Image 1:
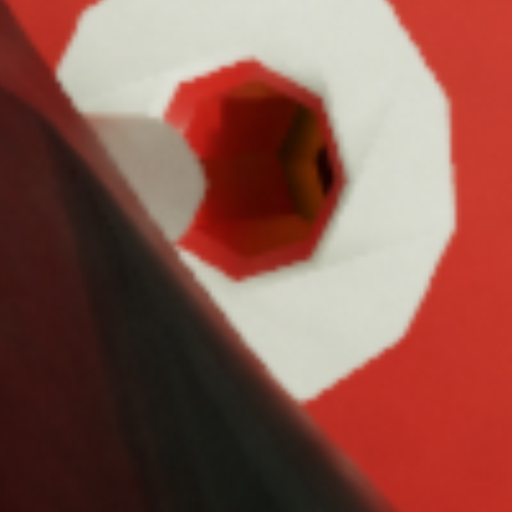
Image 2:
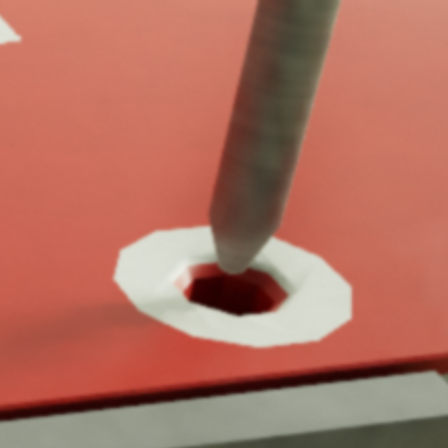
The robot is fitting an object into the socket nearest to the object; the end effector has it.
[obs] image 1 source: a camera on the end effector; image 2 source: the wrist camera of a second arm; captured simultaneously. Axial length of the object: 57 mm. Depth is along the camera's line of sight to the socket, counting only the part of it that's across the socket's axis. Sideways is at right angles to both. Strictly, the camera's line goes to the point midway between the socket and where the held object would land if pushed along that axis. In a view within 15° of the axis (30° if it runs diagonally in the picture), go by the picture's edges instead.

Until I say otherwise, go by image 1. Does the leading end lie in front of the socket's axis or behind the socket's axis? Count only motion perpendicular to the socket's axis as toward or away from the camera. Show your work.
Image 1: leading end at (185, 182), socket at (238, 169)
Image 2: leading end at (231, 270), socket at (232, 283)
Let g be the gap along the axis, d the offset away from image 1's camera, and s the offset downward in image 1
s ≈ 0.4 mm
In image 1 it looks 2.3 mm out along the axis: 0.42 g + 0.91 d = 2.3
In image 2 it looks 1.0 mm out along the axis: 0.88 g - 0.44 d - 0.2 s = 1.0
Solving: g = 2.0 mm, d = 1.6 mm
=> Behind
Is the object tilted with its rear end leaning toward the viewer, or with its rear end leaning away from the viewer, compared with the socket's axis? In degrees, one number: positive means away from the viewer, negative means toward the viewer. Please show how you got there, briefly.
If it were straight, the object would be seen about 26° from end-on
It's seen about 25° from end-on
Its rear end leans 26 - 25 = 1° toward the viewer, so its leading end points away from the viewer
=> -1
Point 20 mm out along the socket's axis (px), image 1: (21, 186)
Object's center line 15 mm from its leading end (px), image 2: (272, 103)
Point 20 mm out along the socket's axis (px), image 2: (288, 63)
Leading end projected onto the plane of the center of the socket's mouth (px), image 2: (225, 291)
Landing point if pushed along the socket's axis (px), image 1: (205, 180)
